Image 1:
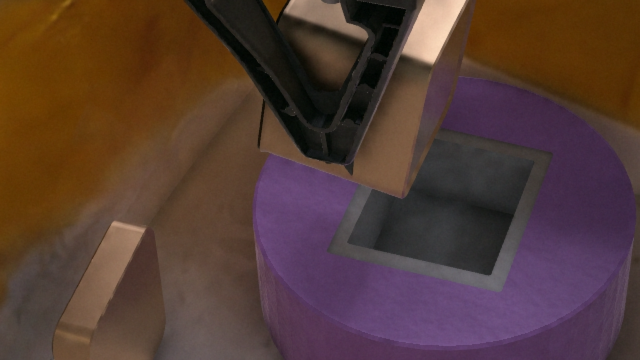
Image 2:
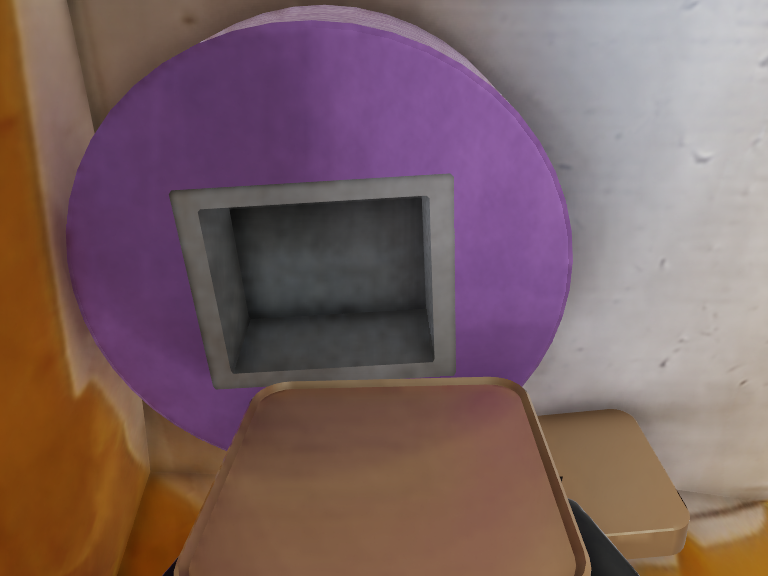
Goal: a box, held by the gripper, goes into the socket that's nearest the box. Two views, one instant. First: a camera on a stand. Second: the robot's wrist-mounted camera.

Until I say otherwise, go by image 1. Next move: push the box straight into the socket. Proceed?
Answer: Not yet. Swing the box's tail end 9.1° to the left, pivoting on its leading end. Shift the box 23.4 mm to the right and 5.9 mm further from the camera. Then push it straight in.

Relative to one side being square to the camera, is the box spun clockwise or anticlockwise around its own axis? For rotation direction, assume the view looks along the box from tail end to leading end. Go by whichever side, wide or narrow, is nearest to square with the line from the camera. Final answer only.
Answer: clockwise
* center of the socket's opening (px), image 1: (442, 200)
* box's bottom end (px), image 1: (356, 129)
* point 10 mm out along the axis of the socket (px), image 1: (443, 175)
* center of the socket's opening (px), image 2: (323, 291)
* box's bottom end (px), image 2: (393, 472)
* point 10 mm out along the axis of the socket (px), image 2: (320, 315)
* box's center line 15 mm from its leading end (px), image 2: (391, 531)
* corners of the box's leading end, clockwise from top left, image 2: (268, 379), (511, 373), (505, 555), (291, 557)
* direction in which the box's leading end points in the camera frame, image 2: [0.03, -0.35, 0.94]
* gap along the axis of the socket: 33.5 mm
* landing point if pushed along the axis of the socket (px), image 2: (388, 364)
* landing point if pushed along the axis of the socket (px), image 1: (359, 216)
